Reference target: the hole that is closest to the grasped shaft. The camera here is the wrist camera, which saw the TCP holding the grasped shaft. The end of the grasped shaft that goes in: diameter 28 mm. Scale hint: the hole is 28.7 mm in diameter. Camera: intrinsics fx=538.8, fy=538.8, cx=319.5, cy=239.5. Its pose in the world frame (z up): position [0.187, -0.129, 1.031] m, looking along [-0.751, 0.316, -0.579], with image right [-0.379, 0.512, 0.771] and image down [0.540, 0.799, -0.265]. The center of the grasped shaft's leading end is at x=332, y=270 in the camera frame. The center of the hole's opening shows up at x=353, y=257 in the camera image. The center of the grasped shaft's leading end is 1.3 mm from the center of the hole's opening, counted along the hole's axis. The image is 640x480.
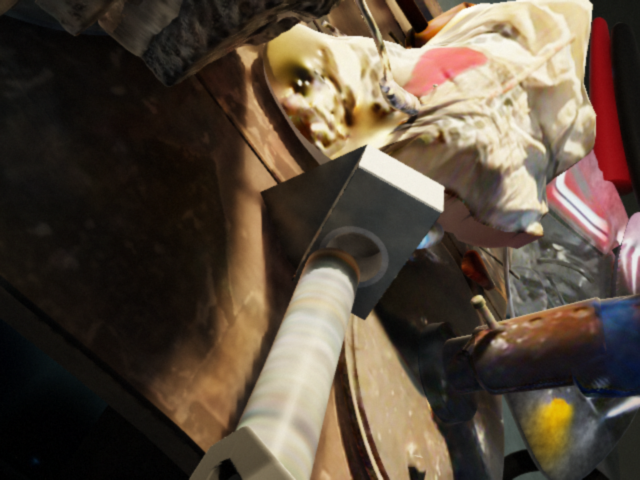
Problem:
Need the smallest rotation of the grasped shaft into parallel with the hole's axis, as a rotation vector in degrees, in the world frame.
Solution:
[0, 1, -1]
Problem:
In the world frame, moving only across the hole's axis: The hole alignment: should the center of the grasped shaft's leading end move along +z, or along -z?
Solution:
+z
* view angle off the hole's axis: 32°
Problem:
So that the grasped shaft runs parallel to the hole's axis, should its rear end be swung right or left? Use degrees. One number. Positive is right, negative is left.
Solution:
-1
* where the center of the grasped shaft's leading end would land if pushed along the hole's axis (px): x=333, y=269
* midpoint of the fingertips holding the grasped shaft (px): x=259, y=472
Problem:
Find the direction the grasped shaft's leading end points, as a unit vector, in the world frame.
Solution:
[-0.98, -0.01, -0.22]
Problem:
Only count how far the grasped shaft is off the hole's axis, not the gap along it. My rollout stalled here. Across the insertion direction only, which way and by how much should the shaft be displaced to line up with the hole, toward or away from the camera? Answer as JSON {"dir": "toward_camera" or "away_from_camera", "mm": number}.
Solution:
{"dir": "toward_camera", "mm": 10.3}
